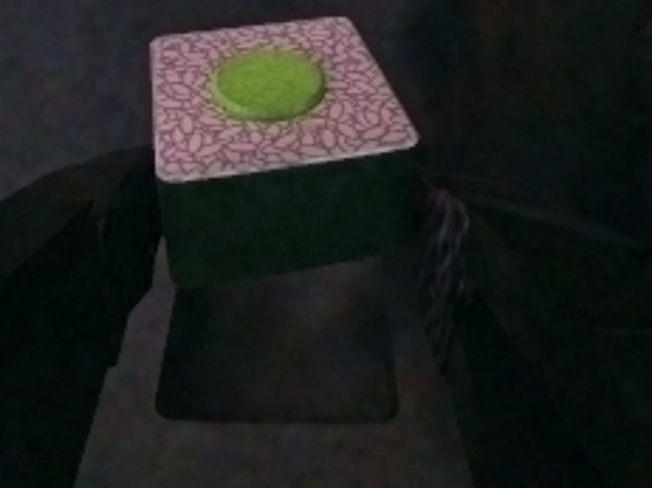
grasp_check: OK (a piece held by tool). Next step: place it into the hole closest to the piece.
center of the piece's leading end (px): (273, 183)
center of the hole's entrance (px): (280, 305)
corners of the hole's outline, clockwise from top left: (189, 219), (375, 219), (404, 424), (150, 422)
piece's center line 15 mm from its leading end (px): (271, 114)
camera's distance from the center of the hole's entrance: 13.4 cm
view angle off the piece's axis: 46°
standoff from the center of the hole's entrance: 29 mm
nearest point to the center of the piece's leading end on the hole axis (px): (275, 197)
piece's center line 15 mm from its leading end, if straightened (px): (270, 115)
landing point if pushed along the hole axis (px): (277, 290)
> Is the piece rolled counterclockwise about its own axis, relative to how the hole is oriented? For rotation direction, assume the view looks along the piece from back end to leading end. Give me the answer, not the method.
yes
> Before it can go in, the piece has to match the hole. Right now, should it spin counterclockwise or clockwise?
clockwise
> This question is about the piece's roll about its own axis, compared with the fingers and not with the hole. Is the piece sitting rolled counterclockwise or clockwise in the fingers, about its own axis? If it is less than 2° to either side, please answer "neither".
counterclockwise
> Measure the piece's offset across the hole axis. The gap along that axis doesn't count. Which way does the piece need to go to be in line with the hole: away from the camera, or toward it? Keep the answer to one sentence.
It needs to go toward the camera.
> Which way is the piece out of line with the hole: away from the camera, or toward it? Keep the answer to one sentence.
It is out of line away from the camera.
